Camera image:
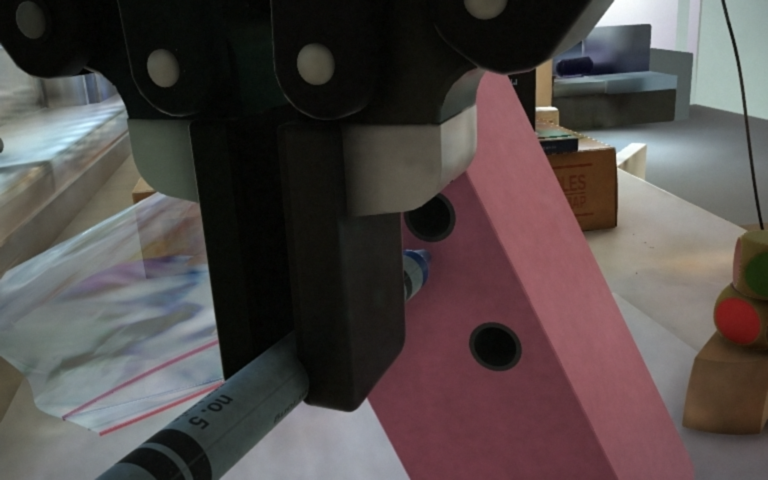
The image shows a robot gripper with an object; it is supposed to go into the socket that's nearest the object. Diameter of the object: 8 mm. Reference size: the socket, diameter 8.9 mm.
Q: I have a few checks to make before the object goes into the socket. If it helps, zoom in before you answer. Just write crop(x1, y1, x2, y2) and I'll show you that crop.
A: crop(330, 140, 490, 300)
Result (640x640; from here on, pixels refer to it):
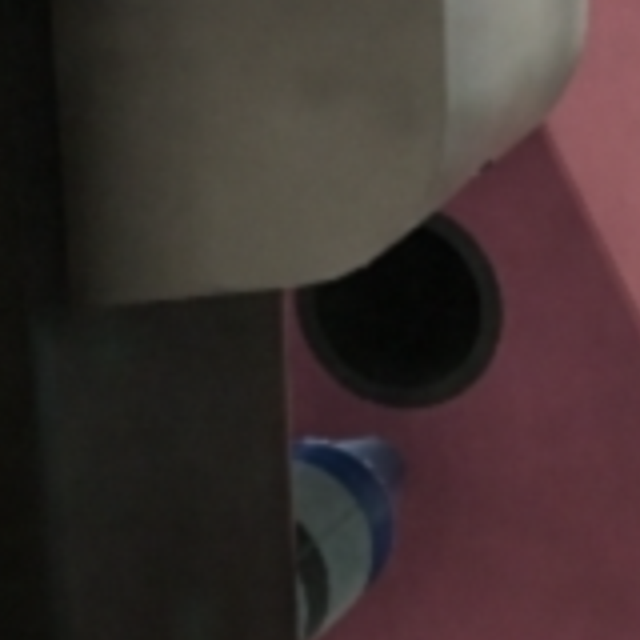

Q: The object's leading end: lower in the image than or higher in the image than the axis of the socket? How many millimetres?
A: lower, 7.2 mm

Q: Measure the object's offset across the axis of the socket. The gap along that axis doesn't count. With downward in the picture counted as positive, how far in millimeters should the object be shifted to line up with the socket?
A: -7.2 mm

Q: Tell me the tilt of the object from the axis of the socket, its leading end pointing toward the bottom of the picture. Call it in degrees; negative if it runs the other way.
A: 3

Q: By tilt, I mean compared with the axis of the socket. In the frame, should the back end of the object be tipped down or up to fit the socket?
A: down

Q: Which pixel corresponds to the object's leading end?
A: [381, 464]

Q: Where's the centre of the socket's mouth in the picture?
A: [397, 304]

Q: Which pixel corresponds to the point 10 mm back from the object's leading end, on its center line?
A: [312, 523]

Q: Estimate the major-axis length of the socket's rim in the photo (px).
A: 177 px

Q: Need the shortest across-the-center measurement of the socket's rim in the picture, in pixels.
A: 158 px

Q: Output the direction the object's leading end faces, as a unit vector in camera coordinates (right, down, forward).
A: [0.38, -0.26, 0.89]

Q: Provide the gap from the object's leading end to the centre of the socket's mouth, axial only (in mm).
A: 3.7 mm

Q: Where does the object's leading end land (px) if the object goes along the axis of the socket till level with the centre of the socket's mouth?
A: [406, 440]

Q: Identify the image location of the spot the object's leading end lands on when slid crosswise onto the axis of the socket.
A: [372, 325]
